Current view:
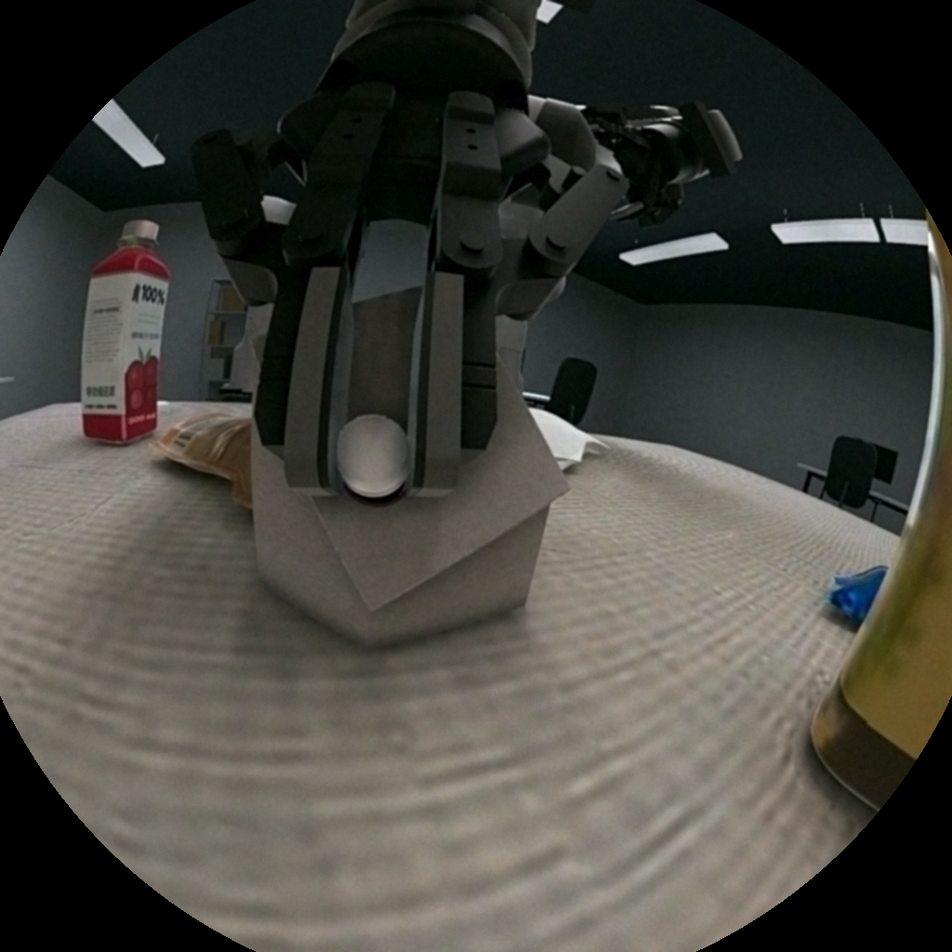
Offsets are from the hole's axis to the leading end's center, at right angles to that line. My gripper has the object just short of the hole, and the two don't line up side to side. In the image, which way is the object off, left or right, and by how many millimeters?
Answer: Left, 1.6 mm
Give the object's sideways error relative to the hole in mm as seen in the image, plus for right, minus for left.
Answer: -1.6 mm
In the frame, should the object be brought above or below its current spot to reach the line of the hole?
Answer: Above
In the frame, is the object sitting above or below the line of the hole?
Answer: Below
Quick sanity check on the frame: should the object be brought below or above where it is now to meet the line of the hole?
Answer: Above
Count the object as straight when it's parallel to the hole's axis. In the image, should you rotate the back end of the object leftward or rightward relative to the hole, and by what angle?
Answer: Rightward, 7°
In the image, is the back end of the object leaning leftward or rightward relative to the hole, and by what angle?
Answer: Leftward, 7°
